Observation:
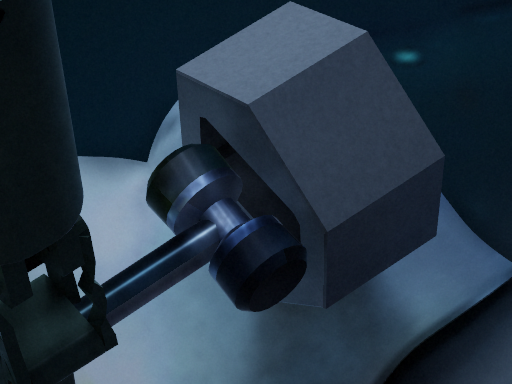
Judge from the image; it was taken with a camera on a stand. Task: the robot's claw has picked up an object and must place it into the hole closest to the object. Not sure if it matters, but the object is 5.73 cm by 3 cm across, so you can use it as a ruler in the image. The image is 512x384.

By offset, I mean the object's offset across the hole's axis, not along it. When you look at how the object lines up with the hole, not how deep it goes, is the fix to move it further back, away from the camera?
Yes
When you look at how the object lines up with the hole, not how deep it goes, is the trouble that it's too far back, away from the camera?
No
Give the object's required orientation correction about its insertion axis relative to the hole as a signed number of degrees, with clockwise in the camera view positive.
-3°
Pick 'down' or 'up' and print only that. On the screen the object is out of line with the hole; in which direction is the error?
down
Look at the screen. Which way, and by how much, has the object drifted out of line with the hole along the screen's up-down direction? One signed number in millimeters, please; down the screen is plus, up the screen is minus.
+5.9 mm
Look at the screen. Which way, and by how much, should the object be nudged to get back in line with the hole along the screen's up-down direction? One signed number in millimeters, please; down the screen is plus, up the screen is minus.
-5.9 mm
